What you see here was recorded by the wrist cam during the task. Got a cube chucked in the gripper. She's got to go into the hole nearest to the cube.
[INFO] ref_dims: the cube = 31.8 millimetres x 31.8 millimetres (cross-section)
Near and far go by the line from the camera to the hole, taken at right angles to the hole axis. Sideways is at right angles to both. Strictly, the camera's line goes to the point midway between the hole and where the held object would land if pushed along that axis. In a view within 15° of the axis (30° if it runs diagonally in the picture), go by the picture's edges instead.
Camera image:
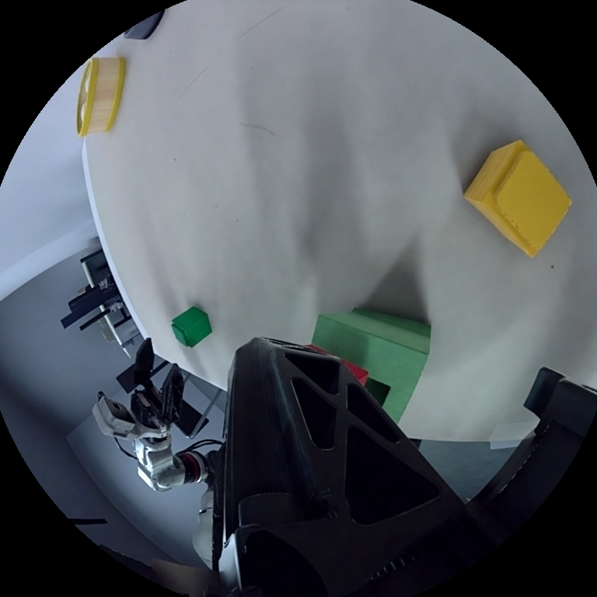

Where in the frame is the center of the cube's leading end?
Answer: (327, 387)

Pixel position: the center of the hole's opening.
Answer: (345, 402)

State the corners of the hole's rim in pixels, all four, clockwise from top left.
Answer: (325, 358), (391, 386), (363, 443), (307, 413)

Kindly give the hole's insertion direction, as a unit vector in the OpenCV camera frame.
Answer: [0.57, 0.03, 0.82]

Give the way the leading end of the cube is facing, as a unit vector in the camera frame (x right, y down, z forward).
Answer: [0.63, 0.07, 0.77]

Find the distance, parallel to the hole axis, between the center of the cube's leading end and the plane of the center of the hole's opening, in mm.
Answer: 6.9 mm

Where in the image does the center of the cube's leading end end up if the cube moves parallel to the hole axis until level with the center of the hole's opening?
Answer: (333, 383)

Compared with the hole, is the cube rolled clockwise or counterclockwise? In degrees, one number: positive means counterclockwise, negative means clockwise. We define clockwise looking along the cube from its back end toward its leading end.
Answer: 0

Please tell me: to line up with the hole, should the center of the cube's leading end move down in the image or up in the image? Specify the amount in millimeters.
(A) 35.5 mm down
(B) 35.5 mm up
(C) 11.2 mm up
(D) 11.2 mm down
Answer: D

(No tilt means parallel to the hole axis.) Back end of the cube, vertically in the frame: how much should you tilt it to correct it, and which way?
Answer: 5°, down

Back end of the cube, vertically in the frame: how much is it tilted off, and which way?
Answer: 5°, up

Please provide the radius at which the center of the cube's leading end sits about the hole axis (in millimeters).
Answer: 11.4
